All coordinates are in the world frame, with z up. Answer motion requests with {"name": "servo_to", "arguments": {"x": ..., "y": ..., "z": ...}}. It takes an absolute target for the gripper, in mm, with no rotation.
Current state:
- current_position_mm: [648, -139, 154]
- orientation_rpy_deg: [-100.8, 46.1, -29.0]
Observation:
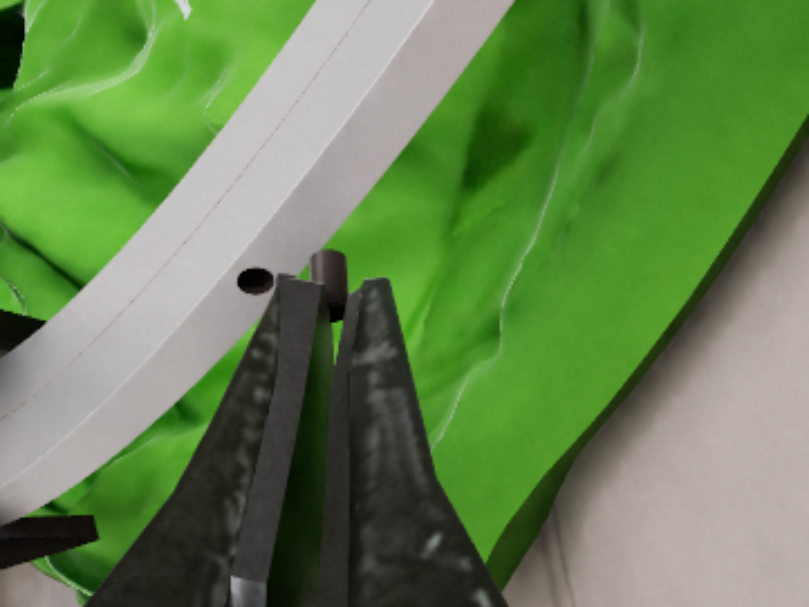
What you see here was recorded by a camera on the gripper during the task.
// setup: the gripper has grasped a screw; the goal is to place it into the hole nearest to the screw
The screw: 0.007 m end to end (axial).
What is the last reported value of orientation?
[-100.8, 46.1, -29.0]
